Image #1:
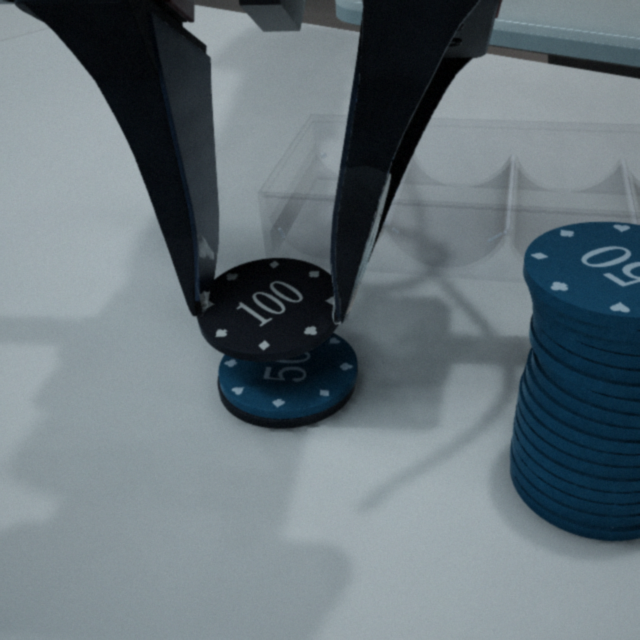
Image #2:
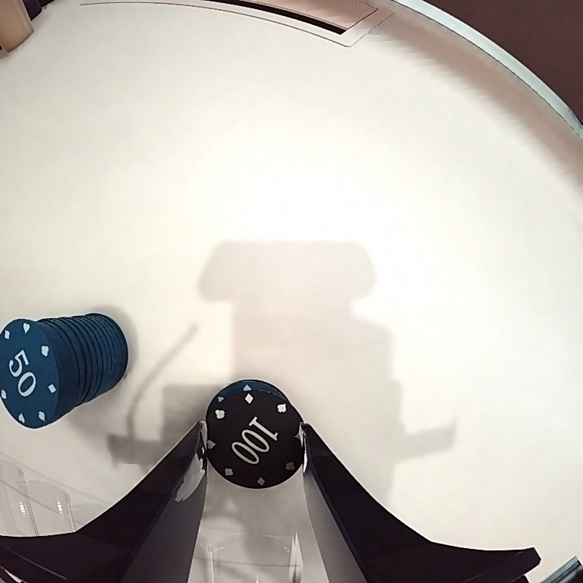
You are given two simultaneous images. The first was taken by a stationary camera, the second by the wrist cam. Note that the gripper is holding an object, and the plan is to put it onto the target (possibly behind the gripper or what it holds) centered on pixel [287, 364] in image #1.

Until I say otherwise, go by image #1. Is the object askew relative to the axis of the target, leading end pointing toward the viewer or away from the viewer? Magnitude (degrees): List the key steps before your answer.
If it were straight, the object would be seen about 57° from end-on
It's seen about 49° from end-on
Its rear end leans 57 - 49 = 8° toward the viewer, so its leading end points away from the viewer
Answer: 8° away
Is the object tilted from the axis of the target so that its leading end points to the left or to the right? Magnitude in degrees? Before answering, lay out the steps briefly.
Leading end at (270, 310)
10 mm back along its center line: (266, 281)
If it were straight, that would be at (267, 278)
The difference has a component of 1.2 px to the left
At about 3.9 px/mm, that's 1.2 / 3.9 = 0.3 mm
Its rear end leans asin(0.3 / 10) = 2° that way, so its leading end points to the right
Answer: 2° right
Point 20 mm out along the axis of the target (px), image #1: (282, 304)
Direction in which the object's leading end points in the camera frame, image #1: [0.07, 0.74, 0.67]
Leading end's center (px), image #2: (255, 439)
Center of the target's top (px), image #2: (249, 424)
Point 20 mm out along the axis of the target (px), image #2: (245, 440)
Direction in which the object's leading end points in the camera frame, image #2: [-0.06, 0.29, 0.95]
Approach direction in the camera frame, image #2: [-0.07, 0.16, 0.98]
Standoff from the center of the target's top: 17.2 mm
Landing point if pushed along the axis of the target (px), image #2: (257, 426)
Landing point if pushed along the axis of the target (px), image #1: (276, 362)
